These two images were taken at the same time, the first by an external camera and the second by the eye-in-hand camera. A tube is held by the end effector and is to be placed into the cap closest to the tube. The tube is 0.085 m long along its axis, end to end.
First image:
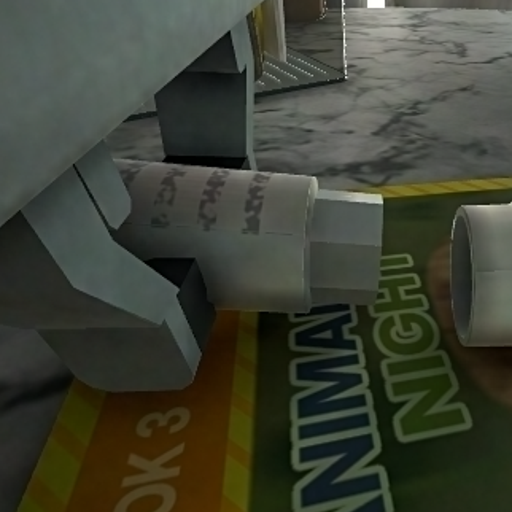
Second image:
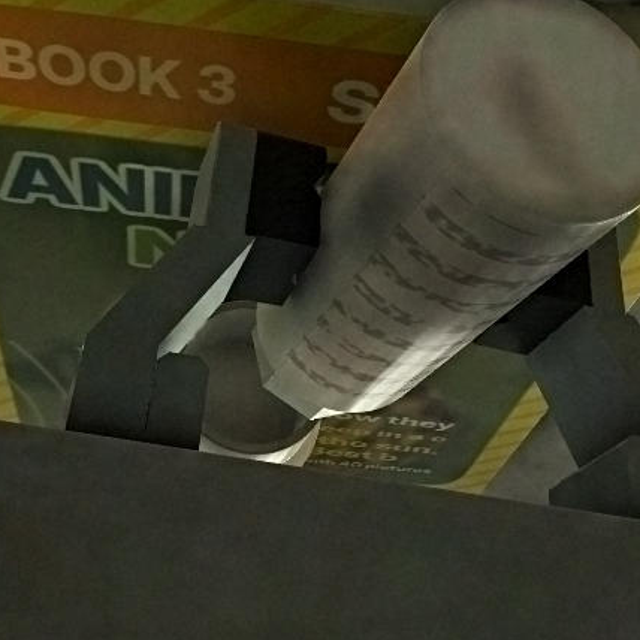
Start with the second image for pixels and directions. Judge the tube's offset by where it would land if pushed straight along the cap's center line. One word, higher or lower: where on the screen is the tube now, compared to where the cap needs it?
lower
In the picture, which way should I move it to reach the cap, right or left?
left
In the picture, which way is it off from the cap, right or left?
right
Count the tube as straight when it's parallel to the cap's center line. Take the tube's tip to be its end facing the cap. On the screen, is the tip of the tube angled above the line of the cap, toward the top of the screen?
Yes
